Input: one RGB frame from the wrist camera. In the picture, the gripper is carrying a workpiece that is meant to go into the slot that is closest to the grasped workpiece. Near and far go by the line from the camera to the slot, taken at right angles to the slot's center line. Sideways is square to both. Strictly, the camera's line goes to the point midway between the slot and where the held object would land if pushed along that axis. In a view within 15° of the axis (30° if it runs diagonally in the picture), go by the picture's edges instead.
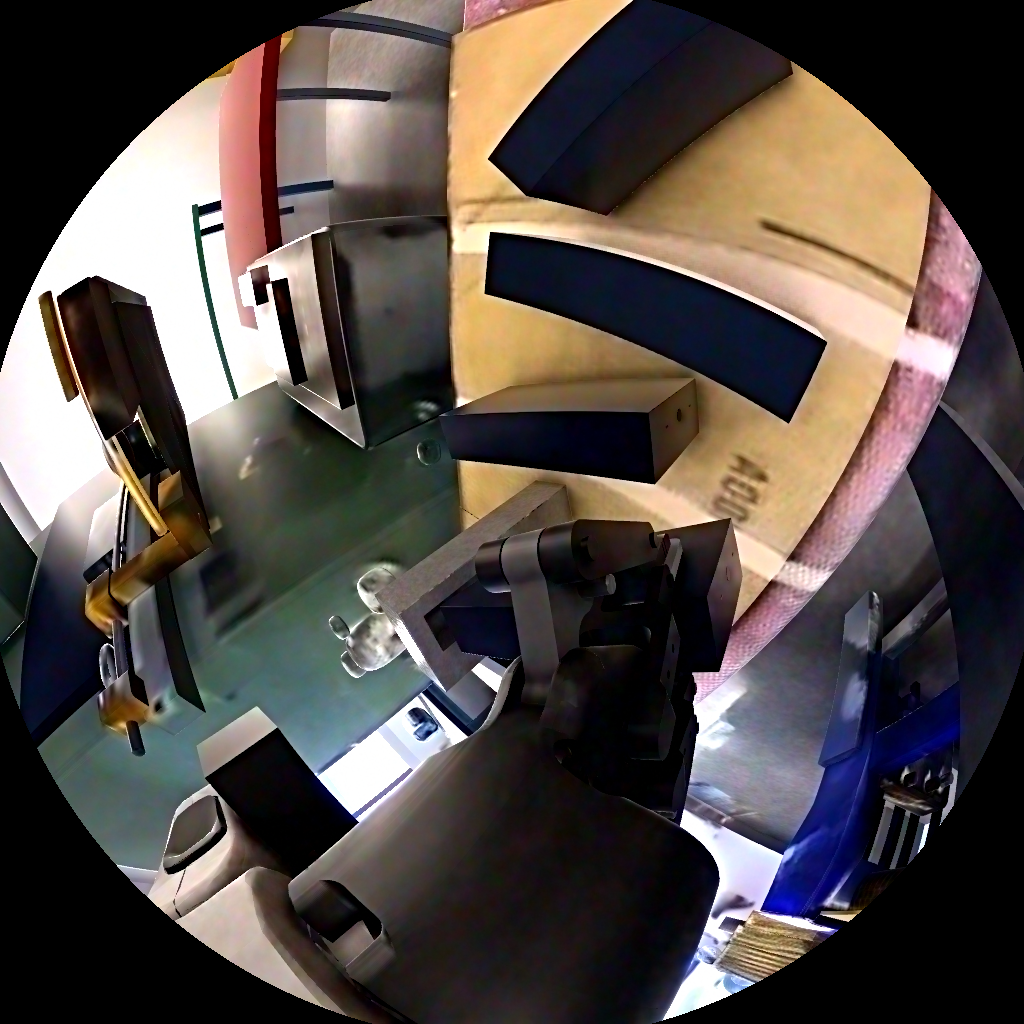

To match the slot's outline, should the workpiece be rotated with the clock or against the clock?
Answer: against
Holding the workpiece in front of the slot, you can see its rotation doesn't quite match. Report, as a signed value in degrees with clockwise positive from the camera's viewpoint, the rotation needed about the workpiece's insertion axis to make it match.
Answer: -10 degrees
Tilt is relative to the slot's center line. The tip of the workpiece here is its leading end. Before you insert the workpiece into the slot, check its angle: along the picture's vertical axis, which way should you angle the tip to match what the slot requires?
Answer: Up
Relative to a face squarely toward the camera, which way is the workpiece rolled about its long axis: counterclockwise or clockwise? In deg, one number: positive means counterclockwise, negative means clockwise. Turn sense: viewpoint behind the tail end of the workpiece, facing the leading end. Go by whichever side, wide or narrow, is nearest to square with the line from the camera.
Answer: 29
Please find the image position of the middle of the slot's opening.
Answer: [474, 600]
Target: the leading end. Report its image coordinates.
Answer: [490, 600]
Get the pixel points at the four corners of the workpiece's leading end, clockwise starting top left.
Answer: [438, 606], [515, 554], [531, 595], [461, 652]
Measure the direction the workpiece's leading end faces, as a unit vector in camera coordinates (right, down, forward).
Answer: [-0.71, 0.19, 0.68]
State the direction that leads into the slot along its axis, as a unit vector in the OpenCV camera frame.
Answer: [-0.71, -0.16, 0.69]
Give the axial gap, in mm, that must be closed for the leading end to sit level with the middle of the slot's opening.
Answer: 15.0 mm
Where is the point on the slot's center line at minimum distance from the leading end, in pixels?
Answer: [488, 608]
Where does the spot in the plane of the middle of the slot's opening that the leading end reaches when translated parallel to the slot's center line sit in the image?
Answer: [476, 593]
